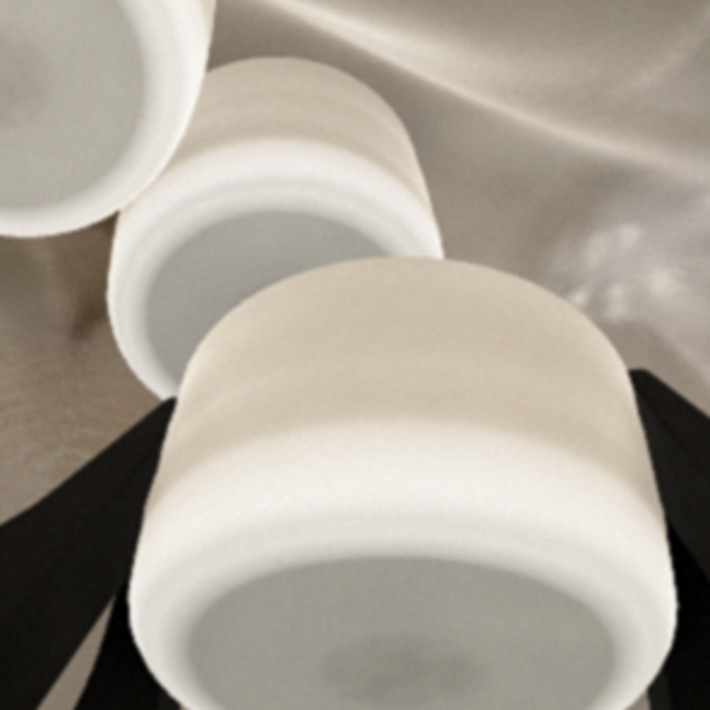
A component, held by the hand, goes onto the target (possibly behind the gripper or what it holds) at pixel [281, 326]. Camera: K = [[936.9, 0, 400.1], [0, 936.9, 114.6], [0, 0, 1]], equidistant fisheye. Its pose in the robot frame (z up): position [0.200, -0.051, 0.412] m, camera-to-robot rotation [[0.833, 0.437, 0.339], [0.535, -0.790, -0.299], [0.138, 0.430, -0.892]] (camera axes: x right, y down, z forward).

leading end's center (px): (406, 443)
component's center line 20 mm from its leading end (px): (403, 581)
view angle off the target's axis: 38°
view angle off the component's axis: 46°
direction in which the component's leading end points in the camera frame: [0.02, -0.44, 0.90]
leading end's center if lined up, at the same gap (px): (292, 496)
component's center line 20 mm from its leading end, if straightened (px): (434, 579)
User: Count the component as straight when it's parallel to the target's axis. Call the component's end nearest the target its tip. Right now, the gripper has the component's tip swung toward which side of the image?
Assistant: Right
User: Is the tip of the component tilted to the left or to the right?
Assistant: The tip is tilted to the right.
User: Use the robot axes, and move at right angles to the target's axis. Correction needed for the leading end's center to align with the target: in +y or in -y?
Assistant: -y
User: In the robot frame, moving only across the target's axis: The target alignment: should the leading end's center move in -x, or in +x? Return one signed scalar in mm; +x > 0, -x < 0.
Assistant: -7.5
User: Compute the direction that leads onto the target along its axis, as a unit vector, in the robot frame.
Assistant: [0.00, 0.00, -1.00]
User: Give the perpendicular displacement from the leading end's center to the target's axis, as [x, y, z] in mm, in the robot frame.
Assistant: [-7.5, -13.9, 0.0]
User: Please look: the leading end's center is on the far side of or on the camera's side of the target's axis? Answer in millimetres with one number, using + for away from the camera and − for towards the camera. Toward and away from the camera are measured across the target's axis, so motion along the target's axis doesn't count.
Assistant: -6.9
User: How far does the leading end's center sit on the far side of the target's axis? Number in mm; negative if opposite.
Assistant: -6.9
